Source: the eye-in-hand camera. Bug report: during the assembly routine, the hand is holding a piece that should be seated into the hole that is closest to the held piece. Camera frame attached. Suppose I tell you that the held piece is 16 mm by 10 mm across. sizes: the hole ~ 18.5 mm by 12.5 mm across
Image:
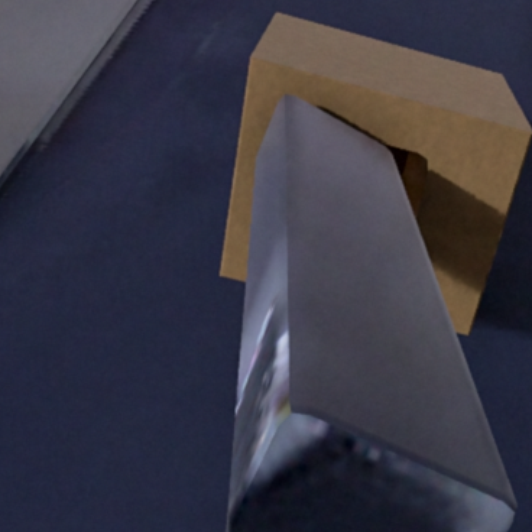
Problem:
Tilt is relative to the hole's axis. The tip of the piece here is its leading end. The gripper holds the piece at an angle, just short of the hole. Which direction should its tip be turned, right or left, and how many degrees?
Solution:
Right, 4 degrees
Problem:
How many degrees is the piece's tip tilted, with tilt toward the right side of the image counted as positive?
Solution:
-4°
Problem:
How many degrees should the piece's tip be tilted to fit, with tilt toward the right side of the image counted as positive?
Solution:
4°
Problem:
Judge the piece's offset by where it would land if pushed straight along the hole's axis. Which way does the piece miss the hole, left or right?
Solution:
left
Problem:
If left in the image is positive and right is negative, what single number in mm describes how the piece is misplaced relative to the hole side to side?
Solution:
+4 mm
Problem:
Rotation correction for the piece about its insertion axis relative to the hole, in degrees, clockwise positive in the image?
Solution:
-14
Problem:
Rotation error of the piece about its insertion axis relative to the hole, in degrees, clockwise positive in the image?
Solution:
+14
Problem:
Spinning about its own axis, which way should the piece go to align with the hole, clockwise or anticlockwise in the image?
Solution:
It should go anticlockwise.
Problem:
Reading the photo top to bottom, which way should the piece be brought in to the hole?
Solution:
Toward the bottom
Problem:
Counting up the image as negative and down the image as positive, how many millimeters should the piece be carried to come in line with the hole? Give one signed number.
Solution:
+4 mm
